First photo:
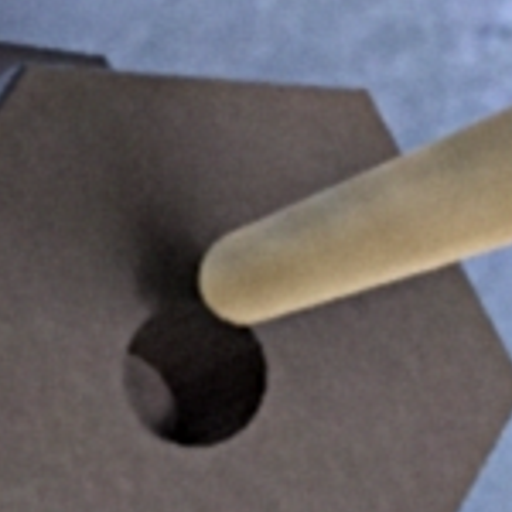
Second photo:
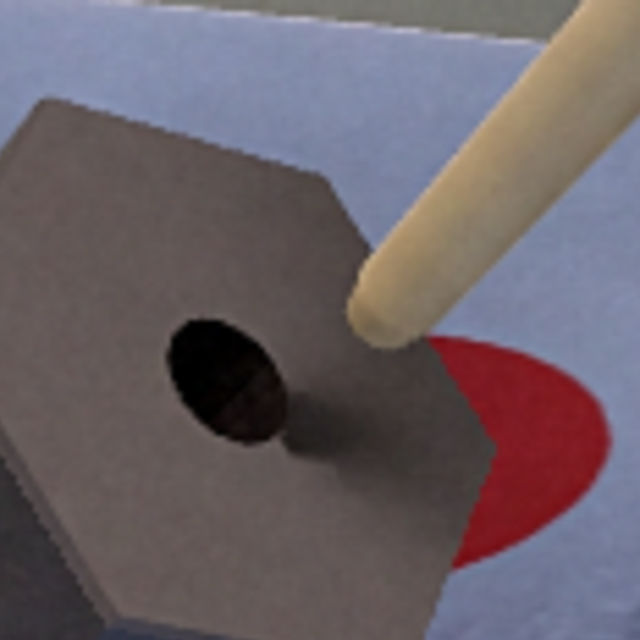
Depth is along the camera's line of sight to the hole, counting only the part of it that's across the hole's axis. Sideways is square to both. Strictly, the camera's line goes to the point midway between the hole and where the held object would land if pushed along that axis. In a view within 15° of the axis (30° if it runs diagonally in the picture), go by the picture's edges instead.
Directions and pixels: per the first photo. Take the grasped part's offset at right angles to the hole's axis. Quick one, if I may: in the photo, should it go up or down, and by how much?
Down, 3 mm
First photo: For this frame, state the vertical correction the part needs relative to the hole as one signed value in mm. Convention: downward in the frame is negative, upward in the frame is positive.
-3 mm
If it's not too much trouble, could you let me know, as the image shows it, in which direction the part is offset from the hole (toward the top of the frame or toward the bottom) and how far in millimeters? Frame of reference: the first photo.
Toward the top of the frame, 3 mm
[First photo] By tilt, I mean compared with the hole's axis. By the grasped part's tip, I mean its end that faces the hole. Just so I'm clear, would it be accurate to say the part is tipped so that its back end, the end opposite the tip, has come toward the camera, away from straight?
Yes
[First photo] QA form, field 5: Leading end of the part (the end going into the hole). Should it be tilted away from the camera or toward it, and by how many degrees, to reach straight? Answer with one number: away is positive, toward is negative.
-5°
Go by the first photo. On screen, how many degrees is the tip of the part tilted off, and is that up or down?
3°, up
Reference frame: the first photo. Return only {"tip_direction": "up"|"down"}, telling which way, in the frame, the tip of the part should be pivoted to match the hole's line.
{"tip_direction": "down"}
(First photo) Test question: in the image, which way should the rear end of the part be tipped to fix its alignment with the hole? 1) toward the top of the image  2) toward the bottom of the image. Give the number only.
1
